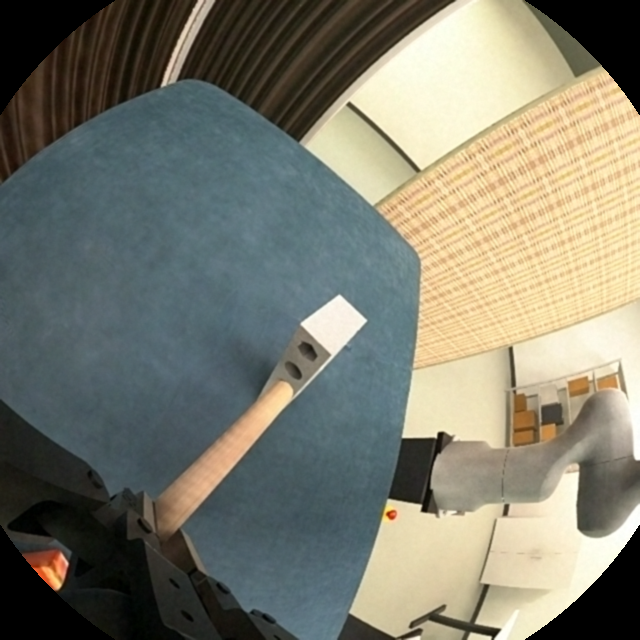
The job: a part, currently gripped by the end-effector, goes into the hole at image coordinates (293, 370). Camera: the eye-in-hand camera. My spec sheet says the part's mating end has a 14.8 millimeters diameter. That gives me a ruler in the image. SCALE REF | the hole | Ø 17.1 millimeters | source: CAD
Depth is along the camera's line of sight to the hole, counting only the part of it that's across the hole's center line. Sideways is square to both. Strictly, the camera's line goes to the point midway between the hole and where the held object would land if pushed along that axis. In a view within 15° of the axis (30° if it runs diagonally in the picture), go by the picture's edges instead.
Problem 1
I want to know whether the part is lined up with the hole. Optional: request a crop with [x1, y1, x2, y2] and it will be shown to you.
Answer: [200, 320, 350, 470]
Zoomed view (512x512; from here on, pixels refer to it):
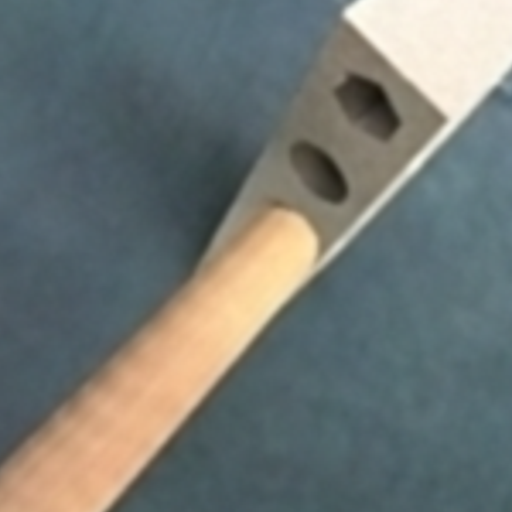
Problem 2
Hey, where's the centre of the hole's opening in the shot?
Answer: (318, 172)
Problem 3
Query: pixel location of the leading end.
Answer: (288, 235)
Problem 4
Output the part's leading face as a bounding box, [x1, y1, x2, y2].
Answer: [257, 205, 320, 264]
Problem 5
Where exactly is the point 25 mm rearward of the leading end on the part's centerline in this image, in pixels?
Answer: (223, 307)
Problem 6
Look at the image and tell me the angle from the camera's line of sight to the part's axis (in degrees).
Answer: 44.0
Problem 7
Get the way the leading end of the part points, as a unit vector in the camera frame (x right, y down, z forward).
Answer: [0.35, -0.31, 0.88]
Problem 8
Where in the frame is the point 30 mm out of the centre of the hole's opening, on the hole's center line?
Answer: (222, 256)
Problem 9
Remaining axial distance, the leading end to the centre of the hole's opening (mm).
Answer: 21.0 mm
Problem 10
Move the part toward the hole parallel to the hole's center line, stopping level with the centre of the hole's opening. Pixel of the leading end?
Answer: (355, 174)
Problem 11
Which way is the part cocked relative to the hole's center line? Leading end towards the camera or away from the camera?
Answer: Away
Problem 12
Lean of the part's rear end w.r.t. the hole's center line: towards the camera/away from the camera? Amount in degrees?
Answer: 21.3° towards
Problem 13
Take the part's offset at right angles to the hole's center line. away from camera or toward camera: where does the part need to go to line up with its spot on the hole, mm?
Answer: away from camera, 11.7 mm
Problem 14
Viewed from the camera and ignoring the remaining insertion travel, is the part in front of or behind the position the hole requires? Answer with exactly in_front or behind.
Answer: in_front
